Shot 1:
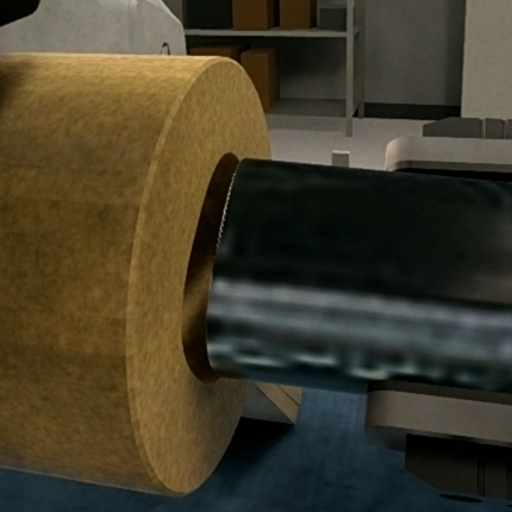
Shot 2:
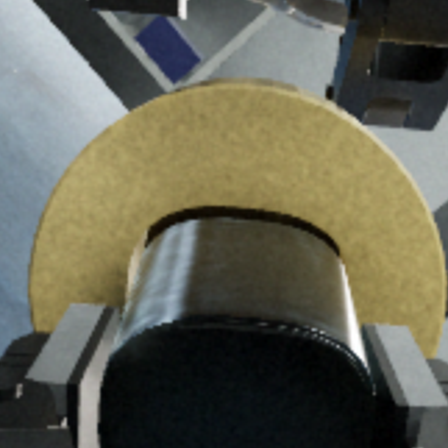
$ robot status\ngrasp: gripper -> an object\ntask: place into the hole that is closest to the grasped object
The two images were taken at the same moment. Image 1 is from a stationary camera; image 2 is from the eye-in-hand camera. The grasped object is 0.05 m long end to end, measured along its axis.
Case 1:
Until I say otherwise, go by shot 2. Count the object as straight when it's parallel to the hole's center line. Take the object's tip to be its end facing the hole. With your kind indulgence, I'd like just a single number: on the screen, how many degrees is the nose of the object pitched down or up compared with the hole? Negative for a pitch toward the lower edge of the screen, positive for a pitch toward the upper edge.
+6°
